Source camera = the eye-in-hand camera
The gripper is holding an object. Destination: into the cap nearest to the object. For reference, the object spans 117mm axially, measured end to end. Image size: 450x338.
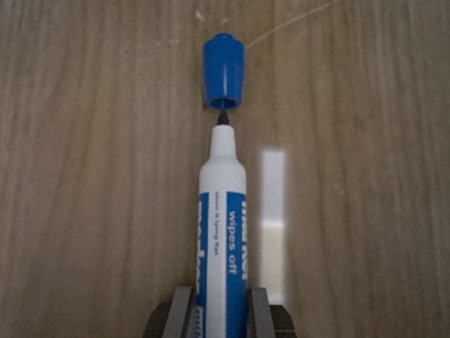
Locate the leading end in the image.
[222, 110]
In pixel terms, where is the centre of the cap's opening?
[223, 103]
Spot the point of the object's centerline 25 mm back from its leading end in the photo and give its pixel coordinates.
[221, 168]
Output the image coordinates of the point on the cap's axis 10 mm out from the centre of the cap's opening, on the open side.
[223, 127]
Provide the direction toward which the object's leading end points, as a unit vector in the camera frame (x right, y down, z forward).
[0.01, -0.97, 0.24]
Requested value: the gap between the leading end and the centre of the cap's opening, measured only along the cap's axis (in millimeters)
2
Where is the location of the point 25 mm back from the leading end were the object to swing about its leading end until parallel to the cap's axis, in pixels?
[221, 169]
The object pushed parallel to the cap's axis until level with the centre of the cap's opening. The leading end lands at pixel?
[222, 105]
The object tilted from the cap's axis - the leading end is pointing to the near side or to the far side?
far side
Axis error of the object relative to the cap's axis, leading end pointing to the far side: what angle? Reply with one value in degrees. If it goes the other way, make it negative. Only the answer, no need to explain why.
7
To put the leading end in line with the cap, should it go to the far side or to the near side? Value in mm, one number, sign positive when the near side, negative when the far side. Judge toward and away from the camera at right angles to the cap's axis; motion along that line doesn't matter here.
2
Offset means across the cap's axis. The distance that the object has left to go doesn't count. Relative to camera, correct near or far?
Near
